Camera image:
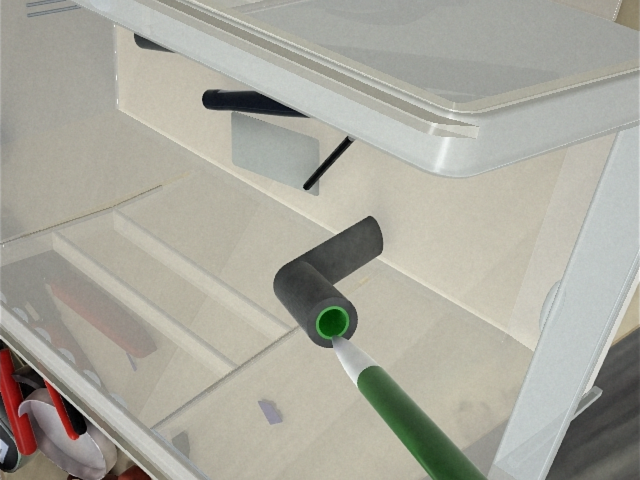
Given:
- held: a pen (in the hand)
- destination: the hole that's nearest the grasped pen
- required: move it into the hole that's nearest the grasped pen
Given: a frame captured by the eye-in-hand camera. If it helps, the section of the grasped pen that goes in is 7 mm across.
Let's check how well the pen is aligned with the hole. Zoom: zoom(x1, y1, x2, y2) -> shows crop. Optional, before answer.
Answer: zoom(280, 300, 390, 410)
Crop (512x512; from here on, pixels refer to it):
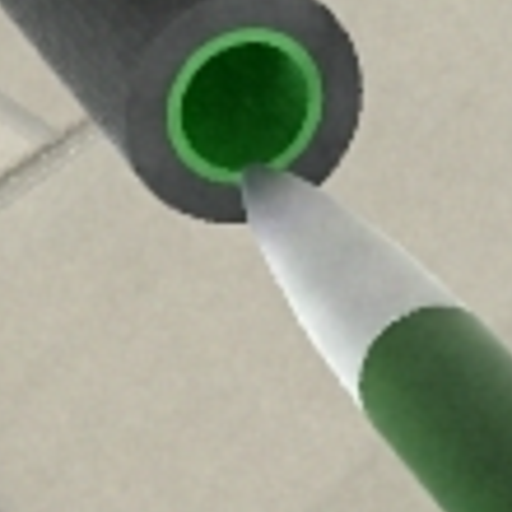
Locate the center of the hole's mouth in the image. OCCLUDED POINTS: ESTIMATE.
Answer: (245, 106)
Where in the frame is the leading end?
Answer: (249, 171)
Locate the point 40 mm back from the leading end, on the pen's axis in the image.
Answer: (483, 436)
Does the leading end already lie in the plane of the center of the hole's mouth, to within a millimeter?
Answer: no
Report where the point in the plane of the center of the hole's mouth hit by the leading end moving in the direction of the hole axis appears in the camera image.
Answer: (236, 156)
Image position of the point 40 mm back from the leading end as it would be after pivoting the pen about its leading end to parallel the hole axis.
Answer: (486, 438)
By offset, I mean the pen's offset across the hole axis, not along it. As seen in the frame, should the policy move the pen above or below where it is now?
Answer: Above
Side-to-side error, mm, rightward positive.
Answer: -1 mm
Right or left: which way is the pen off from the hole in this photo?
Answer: It's off to the left.
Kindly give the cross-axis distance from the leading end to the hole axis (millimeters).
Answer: 3 mm
